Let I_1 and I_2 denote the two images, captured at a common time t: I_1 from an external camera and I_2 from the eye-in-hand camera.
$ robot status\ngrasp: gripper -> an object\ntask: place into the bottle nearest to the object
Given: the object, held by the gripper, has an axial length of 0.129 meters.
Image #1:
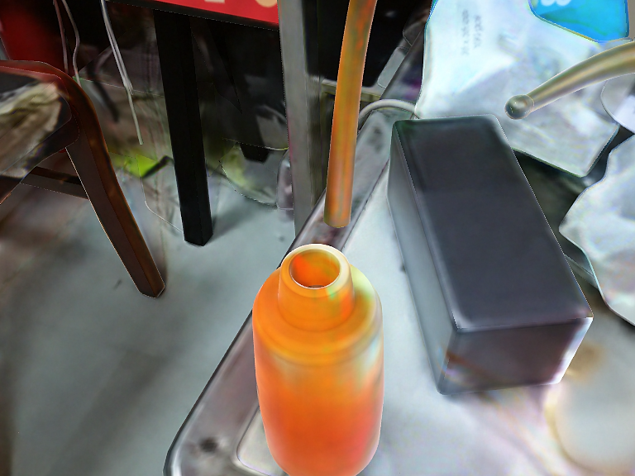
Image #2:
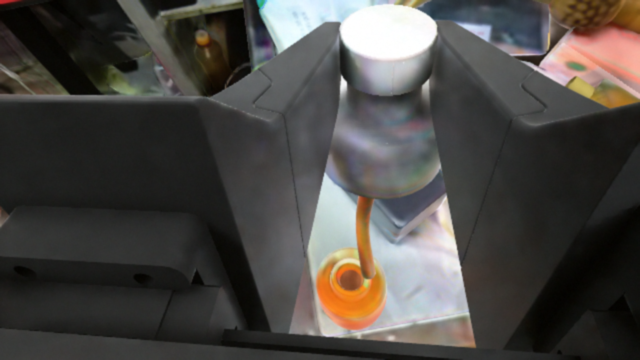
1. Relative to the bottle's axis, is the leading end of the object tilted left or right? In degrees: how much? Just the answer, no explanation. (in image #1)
Left, 9 degrees
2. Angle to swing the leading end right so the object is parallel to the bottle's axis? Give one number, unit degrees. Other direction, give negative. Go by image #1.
9
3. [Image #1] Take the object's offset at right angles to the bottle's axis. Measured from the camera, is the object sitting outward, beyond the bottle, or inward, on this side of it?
Inward
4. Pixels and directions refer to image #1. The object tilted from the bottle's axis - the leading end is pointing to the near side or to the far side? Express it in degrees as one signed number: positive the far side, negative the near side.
-13
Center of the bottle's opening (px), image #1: [315, 268]
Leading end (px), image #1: [335, 223]
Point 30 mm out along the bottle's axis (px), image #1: [311, 190]
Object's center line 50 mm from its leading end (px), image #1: [370, 21]
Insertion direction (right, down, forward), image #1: [0.03, 0.69, 0.72]
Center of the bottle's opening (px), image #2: [350, 276]
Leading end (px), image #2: [368, 273]
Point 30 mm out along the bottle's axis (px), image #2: [348, 265]
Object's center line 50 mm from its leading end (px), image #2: [371, 216]
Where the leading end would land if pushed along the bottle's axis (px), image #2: [367, 281]
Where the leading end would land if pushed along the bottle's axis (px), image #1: [336, 287]
